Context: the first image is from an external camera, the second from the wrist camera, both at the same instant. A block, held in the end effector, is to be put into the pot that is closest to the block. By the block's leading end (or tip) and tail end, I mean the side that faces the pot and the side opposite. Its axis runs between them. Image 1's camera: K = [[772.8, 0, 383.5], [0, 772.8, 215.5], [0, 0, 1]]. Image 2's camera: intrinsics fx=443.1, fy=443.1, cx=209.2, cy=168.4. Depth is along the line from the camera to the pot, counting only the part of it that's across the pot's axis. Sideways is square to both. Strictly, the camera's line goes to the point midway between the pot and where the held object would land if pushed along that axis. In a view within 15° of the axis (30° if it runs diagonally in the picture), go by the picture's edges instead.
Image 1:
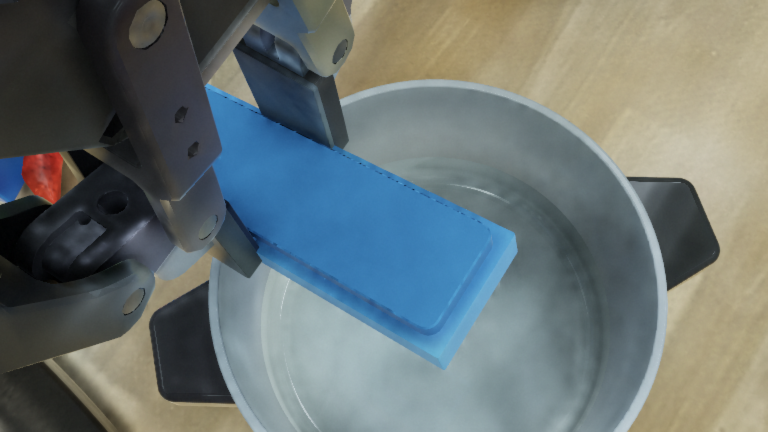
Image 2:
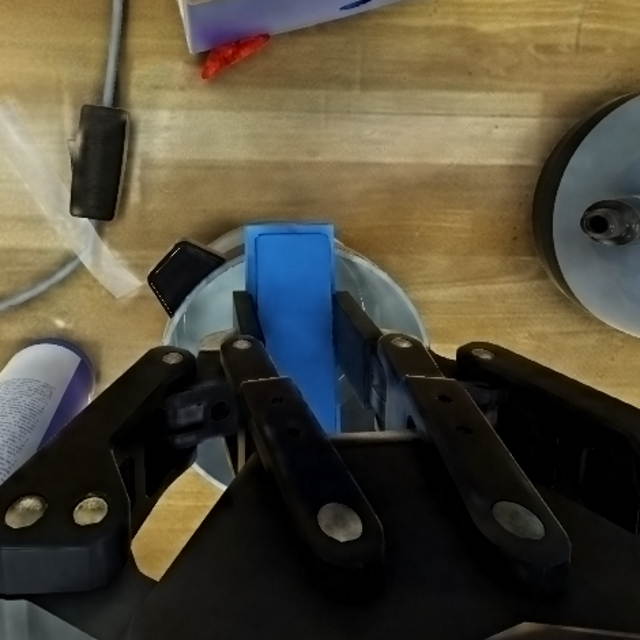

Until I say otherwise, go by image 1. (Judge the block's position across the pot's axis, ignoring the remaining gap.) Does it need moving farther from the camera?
No.
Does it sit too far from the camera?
Yes.
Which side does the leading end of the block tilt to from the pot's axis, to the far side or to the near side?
Near side
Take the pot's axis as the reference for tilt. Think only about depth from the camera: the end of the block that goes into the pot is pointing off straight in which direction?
Toward the camera
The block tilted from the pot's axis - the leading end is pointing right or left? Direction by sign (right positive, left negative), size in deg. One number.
8
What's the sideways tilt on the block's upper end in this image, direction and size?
Left, 8°
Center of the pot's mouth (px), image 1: [433, 279]
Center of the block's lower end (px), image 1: [312, 217]
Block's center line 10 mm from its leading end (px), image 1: [299, 198]
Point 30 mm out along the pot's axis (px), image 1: [434, 245]
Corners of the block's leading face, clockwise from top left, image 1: [209, 97], [518, 251], [444, 371], [137, 188]
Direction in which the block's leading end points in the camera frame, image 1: [0.21, 0.43, 0.88]
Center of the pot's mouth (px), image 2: [295, 380]
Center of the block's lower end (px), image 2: [288, 352]
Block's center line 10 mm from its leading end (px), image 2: [294, 361]
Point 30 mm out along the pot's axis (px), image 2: [312, 426]
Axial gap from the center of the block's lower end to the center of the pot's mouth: 28.7 mm
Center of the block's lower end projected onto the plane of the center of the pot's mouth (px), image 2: [275, 318]
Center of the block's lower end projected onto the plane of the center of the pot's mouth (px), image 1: [327, 253]
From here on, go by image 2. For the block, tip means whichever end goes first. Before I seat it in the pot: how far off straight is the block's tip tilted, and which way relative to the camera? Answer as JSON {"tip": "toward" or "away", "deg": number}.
{"tip": "away", "deg": 10}
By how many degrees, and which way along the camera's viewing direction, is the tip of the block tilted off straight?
10° away from the camera
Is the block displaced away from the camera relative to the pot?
No
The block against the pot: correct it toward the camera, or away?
away
